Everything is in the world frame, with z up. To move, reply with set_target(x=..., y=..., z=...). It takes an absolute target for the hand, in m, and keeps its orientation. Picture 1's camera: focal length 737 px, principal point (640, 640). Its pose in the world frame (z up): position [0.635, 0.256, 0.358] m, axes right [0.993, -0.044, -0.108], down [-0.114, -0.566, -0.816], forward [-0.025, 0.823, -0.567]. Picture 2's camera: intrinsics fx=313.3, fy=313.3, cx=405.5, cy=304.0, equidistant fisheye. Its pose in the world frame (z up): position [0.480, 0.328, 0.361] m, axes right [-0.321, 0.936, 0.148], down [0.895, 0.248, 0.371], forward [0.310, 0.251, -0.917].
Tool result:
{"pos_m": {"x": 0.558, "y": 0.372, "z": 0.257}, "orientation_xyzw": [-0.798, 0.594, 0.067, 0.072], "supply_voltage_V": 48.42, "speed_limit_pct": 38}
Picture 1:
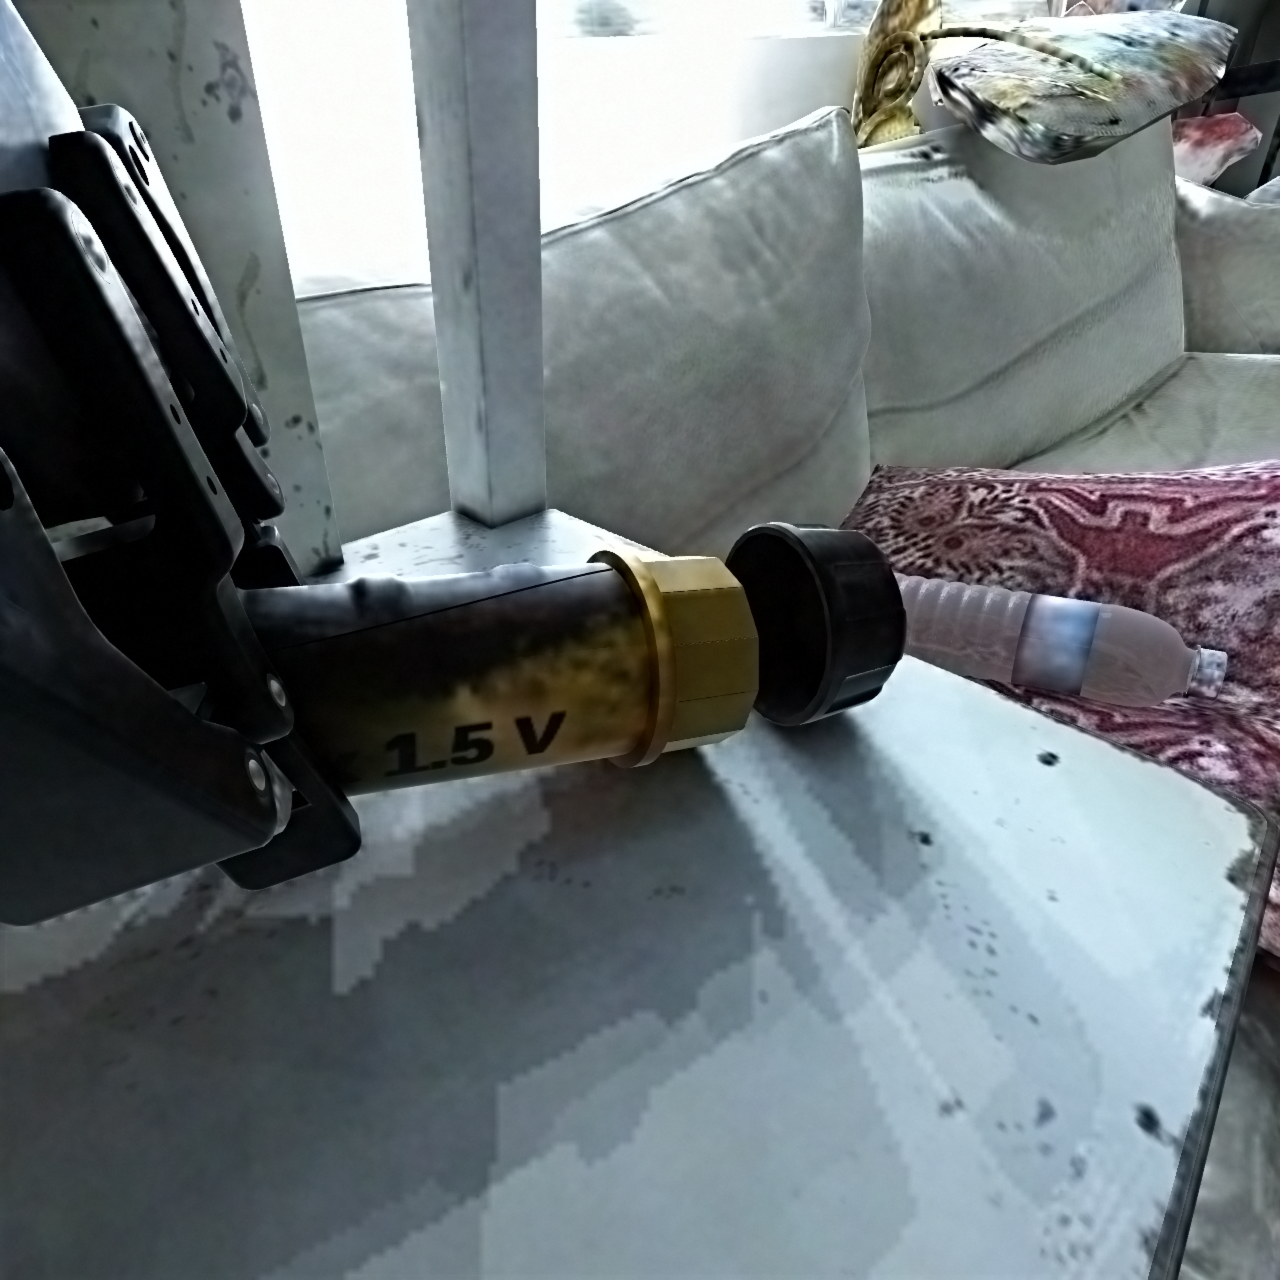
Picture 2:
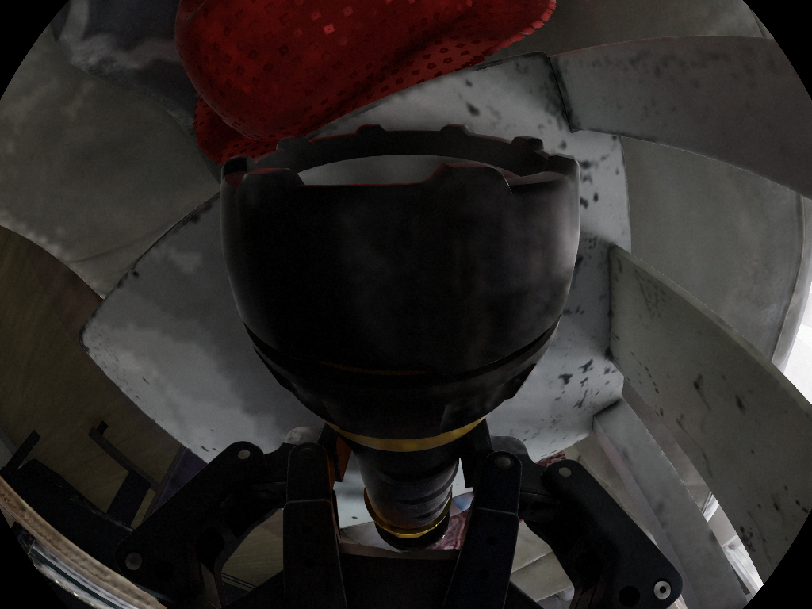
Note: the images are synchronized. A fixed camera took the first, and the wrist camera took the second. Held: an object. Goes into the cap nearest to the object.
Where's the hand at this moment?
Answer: {"x": 0.558, "y": 0.372, "z": 0.257}

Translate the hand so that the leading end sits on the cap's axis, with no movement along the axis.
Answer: set_target(x=0.558, y=0.374, z=0.259)
